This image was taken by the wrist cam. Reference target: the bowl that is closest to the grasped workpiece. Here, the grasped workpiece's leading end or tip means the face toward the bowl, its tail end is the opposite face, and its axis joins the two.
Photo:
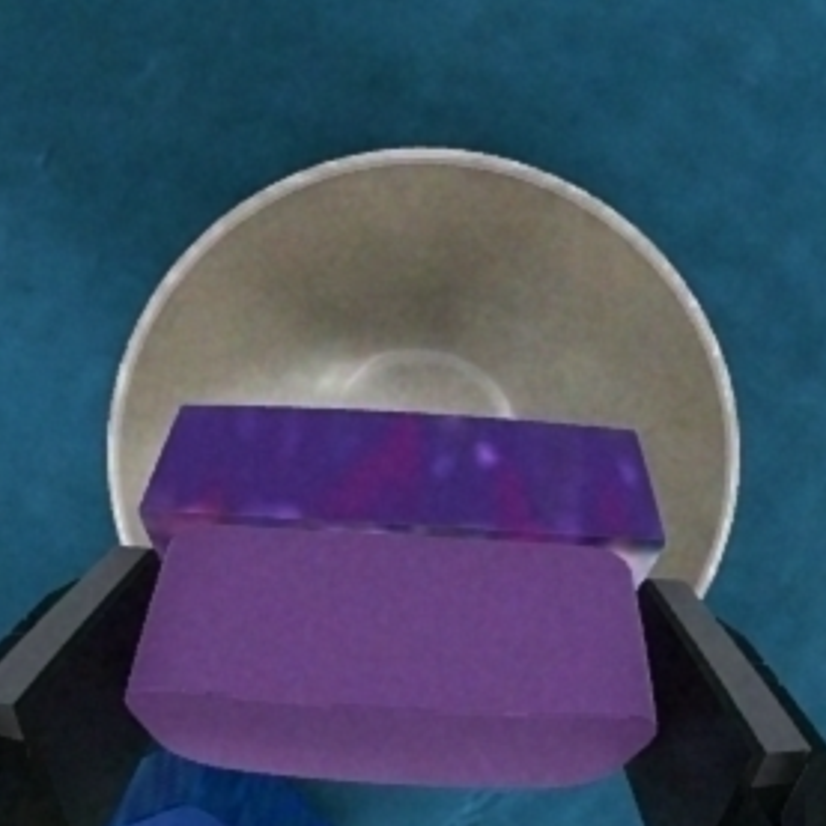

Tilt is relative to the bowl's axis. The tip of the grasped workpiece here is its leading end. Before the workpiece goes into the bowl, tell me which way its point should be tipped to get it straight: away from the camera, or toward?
Away
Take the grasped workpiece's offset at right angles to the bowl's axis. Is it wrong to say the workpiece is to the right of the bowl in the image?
Yes
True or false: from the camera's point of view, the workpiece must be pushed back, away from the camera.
True
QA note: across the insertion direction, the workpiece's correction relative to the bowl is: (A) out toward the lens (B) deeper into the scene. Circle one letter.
B
